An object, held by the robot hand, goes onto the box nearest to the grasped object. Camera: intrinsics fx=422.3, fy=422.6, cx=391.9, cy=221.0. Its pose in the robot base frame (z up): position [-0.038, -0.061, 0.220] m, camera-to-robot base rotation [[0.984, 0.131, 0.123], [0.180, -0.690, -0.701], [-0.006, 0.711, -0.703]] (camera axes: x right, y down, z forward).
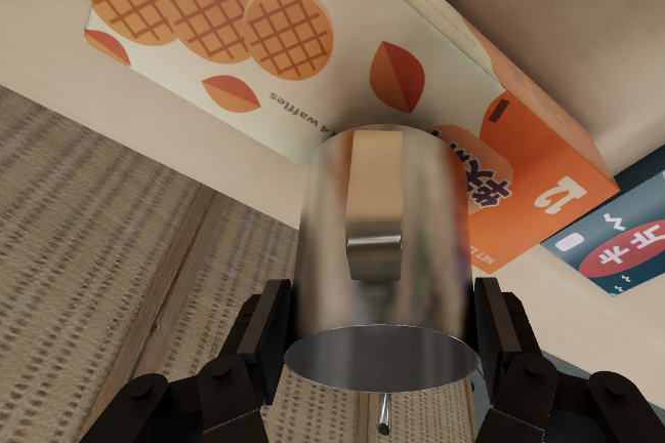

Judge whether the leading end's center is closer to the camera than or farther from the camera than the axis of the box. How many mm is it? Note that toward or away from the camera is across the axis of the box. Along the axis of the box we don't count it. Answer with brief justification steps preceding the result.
Leading end at (385, 185), box at (389, 127)
Gap along the axis ≈ 11.7 mm
Pushed straight on, it lands at (386, 169)
Its miss has a component of 42.1 px farther from the camera
Scale that way ≈ 1.84 px/mm
Offset = 42.1 / 1.84 = 22.9 mm
Final answer: farther, 22.9 mm
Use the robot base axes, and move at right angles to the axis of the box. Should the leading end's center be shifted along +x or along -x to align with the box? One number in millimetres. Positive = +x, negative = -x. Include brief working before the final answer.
Move right ≈ 0.8 mm, along [0.99, 0.15, 0.00]
Move farther from the camera ≈ -22.9 mm, along [0.15, -0.99, 0.00]
x: 0.8 × 0.99 + -22.9 × 0.15 = -2.6 mm
Final answer: -2.6
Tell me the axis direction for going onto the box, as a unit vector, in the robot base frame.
[0.00, 0.00, -1.00]
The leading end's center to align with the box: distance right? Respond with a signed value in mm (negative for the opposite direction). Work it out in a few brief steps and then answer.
Leading end at (385, 185), box at (389, 127)
Gap along the axis ≈ 11.7 mm
Pushed straight on, it lands at (386, 169)
Its miss has a component of 1.8 px left
Scale that way ≈ 2.23 px/mm
Offset = 1.8 / 2.23 = 0.8 mm
Final answer: +0.8
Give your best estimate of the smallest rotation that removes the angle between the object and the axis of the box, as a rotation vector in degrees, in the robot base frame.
[-7, -1, 0]
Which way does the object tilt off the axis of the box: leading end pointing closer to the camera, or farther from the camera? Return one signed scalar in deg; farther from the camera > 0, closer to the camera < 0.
-7
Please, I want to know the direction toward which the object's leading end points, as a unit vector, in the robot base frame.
[-0.02, 0.12, -0.99]
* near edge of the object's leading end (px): (387, 121)
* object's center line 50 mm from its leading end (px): (383, 284)
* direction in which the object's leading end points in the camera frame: [0.01, -0.79, 0.61]
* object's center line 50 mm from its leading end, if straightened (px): (383, 274)
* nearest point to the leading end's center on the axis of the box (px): (388, 142)
